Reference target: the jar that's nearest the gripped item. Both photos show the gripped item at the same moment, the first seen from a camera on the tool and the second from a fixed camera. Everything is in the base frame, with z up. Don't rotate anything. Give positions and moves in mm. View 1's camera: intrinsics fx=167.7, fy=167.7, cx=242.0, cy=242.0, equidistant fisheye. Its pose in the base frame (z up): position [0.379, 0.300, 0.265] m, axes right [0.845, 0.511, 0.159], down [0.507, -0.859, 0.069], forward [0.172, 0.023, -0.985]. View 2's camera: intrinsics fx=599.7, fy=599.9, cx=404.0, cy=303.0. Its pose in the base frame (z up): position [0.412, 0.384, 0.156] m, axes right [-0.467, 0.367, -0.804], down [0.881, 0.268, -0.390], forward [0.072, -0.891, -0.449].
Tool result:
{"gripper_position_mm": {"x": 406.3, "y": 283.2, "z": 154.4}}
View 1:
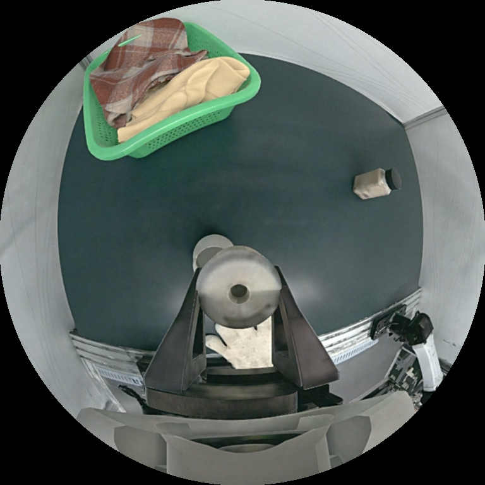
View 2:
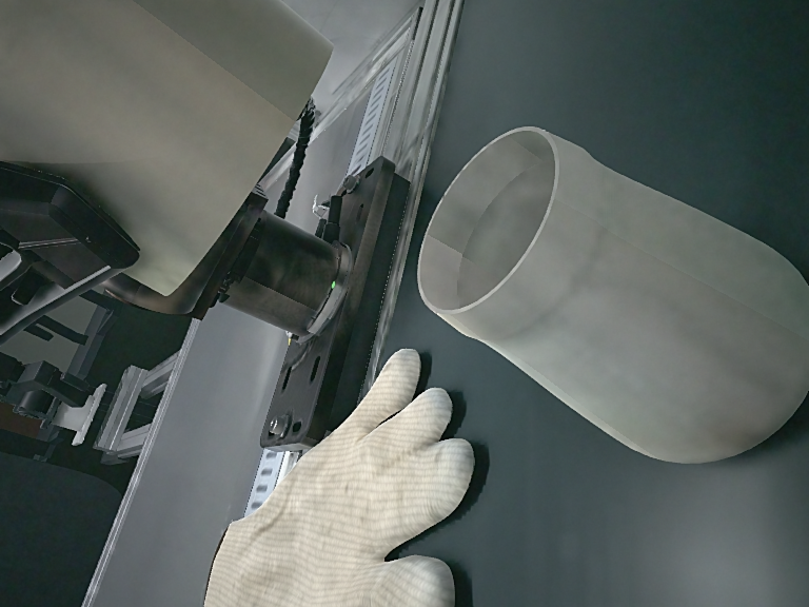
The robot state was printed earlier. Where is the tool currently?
{"x": 406.3, "y": 283.2, "z": 154.4}
